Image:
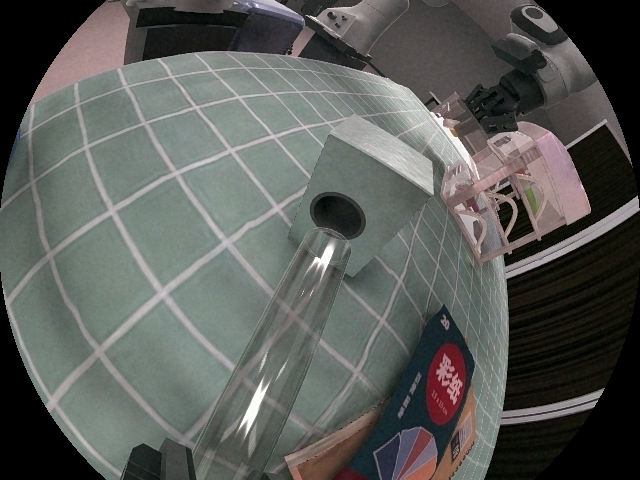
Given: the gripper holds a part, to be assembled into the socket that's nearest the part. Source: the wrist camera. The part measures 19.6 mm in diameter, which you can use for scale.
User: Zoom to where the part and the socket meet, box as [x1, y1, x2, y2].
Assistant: [80, 120, 440, 480]
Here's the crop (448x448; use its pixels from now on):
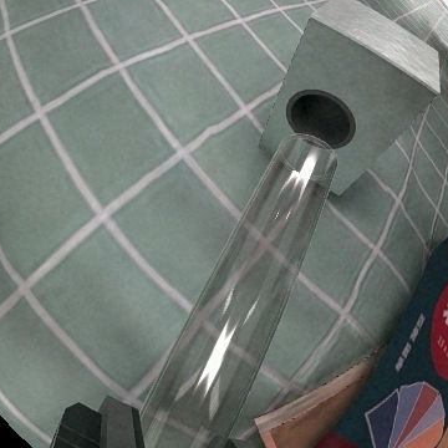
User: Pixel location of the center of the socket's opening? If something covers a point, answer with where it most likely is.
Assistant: [319, 121]
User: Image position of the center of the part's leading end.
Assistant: [308, 157]
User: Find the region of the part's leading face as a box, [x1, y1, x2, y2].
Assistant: [279, 132, 339, 177]
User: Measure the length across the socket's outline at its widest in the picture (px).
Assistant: 63 px
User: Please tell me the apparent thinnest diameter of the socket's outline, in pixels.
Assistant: 46 px
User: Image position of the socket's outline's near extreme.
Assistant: [331, 99]
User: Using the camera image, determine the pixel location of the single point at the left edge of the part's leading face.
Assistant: [280, 142]
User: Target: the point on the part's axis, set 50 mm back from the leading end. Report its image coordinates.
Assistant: [237, 313]
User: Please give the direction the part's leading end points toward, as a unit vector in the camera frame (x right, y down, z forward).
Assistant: [0.33, -0.69, 0.65]
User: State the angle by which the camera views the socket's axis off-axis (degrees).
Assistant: 43°
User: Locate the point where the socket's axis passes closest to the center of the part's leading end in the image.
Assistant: [299, 156]
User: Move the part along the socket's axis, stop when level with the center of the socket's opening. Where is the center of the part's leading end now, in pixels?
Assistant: [327, 121]
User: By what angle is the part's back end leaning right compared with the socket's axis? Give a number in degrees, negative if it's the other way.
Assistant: 4
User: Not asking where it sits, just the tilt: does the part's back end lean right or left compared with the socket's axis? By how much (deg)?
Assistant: Right, 4°
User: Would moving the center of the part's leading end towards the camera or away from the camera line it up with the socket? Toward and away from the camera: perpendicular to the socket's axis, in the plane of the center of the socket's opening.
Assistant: Away
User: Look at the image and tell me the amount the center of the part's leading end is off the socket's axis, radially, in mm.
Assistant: 3.1 mm
